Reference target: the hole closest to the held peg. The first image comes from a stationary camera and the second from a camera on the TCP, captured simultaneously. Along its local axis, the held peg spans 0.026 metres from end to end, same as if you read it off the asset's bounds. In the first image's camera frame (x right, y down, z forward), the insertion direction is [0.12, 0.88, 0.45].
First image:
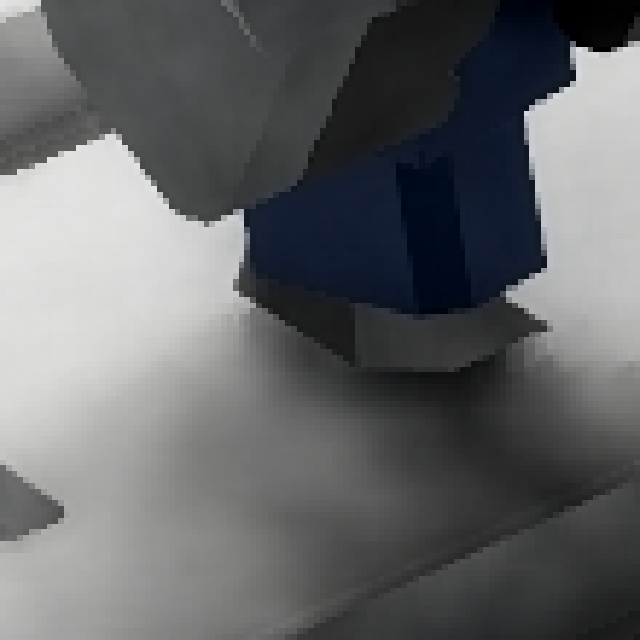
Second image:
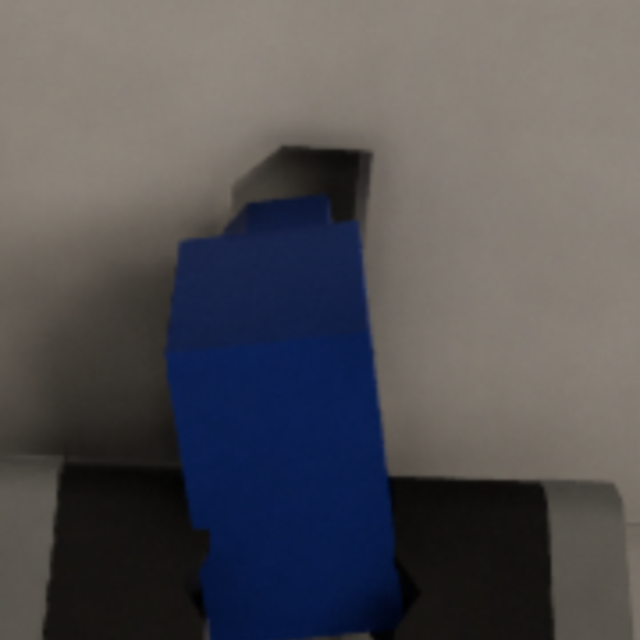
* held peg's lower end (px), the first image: (386, 267)
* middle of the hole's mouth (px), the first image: (370, 293)
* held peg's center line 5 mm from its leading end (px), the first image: (372, 183)
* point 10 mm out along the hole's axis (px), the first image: (357, 132)
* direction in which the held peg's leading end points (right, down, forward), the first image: [0.18, 0.92, 0.34]
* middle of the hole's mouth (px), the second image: (294, 256)
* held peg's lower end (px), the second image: (287, 301)
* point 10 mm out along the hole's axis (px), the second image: (292, 334)
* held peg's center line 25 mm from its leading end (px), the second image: (288, 483)
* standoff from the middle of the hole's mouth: 3 mm
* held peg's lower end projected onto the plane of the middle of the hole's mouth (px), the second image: (287, 281)
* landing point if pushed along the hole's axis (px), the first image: (390, 310)
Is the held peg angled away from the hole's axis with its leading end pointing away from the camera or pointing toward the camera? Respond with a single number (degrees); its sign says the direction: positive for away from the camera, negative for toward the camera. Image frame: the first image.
-7
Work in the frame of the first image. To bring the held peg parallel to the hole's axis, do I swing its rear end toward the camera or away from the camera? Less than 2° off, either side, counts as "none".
toward
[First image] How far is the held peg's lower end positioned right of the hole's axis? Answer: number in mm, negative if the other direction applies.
1
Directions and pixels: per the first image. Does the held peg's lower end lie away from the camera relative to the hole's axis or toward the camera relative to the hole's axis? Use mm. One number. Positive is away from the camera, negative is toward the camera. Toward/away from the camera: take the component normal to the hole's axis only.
-2
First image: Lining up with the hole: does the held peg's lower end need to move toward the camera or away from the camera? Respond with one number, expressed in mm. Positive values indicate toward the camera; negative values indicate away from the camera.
-2
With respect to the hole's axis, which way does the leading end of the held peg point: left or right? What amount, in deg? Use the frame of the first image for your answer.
right, 4°
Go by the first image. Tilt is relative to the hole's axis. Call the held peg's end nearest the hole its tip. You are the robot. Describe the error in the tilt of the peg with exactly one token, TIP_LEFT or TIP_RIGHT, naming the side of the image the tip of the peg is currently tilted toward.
TIP_RIGHT
